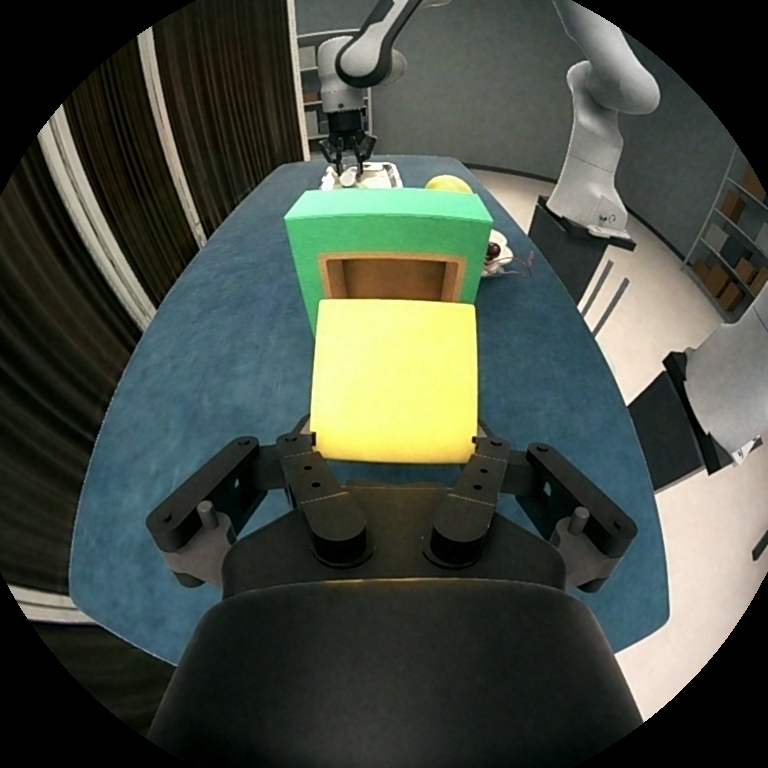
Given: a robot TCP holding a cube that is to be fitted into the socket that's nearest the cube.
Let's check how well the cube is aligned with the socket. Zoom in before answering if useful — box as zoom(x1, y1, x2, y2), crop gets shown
zoom(180, 110, 570, 500)
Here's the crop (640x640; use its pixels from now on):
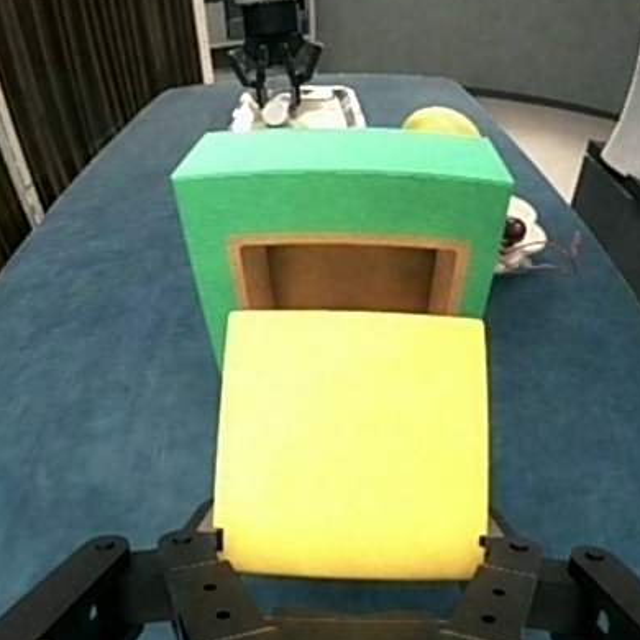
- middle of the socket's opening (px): (347, 327)
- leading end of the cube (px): (353, 355)
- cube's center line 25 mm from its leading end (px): (351, 428)
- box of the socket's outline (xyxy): [238, 243, 458, 395]
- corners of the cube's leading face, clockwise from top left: (228, 308), (484, 317), (435, 389), (265, 384)
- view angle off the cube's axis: 70°
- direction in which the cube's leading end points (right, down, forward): [0.03, -0.99, 0.16]
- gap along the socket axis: 18.8 mm
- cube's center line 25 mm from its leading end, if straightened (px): (350, 413)
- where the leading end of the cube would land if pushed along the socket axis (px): (355, 319)
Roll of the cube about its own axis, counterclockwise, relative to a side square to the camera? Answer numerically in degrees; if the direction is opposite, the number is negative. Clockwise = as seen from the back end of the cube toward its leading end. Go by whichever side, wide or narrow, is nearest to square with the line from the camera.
-1
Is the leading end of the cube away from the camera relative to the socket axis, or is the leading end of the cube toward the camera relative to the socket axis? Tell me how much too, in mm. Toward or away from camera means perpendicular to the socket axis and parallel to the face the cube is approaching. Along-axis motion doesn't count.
3.8 mm toward
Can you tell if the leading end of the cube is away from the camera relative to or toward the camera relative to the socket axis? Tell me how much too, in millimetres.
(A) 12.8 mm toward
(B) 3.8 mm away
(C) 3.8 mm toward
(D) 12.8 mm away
C
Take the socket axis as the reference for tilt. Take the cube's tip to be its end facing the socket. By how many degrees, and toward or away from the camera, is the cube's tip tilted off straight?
25 degrees, toward the camera.
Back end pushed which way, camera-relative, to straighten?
Toward the camera.
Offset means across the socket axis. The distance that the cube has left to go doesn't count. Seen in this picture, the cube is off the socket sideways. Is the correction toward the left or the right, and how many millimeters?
Toward the left, 2.7 mm
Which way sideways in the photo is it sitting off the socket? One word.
right
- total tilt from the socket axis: 25°
